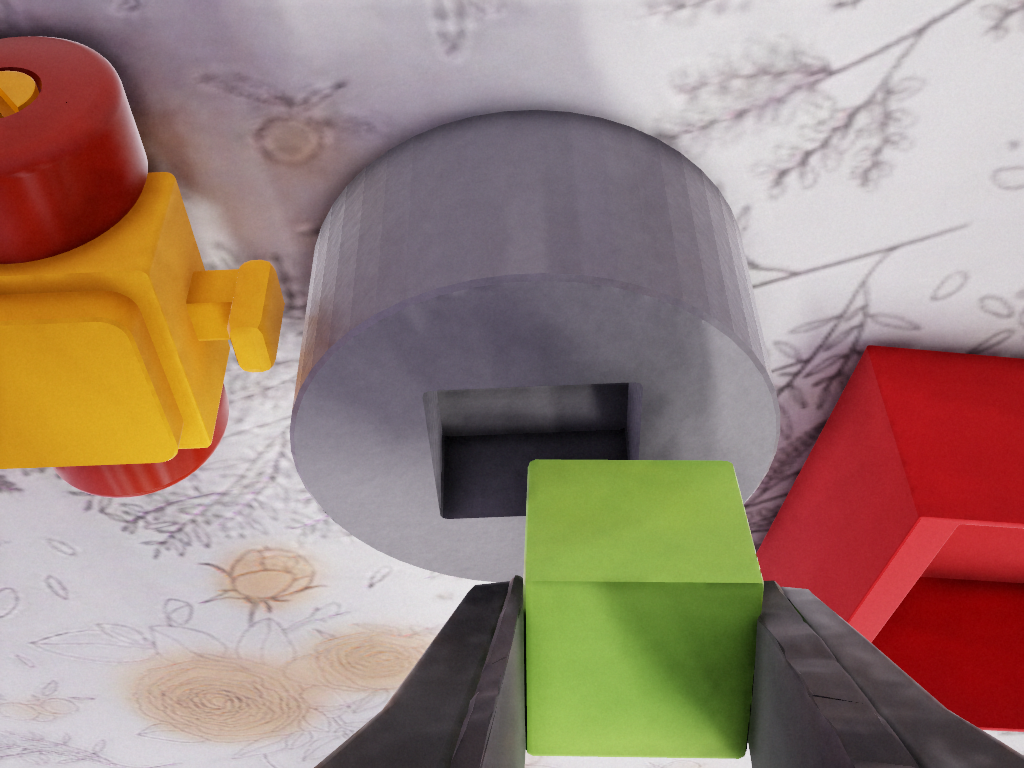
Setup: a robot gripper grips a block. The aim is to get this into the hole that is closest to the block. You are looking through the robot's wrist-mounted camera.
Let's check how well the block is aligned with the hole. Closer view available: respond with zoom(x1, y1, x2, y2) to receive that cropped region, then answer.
zoom(330, 148, 950, 768)
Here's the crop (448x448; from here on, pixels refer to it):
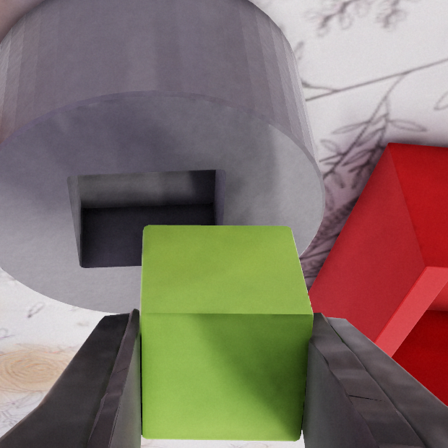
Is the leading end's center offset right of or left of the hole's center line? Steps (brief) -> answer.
Leading end at (214, 284), hole at (148, 222)
Gap along the axis ≈ 12.1 mm
Pushed straight in, it lands at (209, 229)
Its miss has a component of 60.3 px right
Scale that way ≈ 5.45 px/mm
Offset = 60.3 / 5.45 = 11.1 mm
Answer: right
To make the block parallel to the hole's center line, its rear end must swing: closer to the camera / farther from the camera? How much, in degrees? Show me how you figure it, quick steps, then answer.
If it were straight, the block would be seen about 56° from end-on
It's seen about 35° from end-on
Its rear end leans 56 - 35 = 21° closer to the camera, so its leading end points farther from the camera
Answer: farther, 21°
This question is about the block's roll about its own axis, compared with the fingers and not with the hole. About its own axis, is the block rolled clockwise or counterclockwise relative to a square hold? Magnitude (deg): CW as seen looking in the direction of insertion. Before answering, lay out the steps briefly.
Across its leading end, its midline runs from (143, 283) to (286, 284)
Square in the fingers, that would run from (143, 285) to (286, 283)
So it's rolled about 1° clockwise
Answer: clockwise, 1°
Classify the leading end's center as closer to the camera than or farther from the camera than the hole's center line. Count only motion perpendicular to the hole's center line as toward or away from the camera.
farther
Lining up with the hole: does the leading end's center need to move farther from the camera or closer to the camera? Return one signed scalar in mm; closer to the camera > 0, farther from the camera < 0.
3.5
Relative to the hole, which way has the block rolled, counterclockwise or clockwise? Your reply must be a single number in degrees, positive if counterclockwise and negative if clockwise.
-1
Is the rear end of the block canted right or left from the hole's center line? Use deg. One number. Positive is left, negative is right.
1
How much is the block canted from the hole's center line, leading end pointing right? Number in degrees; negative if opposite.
1
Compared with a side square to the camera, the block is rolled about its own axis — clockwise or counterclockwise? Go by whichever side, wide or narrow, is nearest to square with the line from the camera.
clockwise
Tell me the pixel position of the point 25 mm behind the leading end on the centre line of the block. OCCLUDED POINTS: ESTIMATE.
(223, 381)
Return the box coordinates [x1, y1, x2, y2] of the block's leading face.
[143, 222, 291, 341]
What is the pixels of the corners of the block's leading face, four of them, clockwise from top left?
(143, 222), (291, 223), (281, 341), (144, 340)
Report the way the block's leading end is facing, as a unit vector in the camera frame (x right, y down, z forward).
[0.03, -0.46, 0.89]
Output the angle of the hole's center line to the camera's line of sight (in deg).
52°
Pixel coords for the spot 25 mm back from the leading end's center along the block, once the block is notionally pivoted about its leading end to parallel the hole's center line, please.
(228, 418)
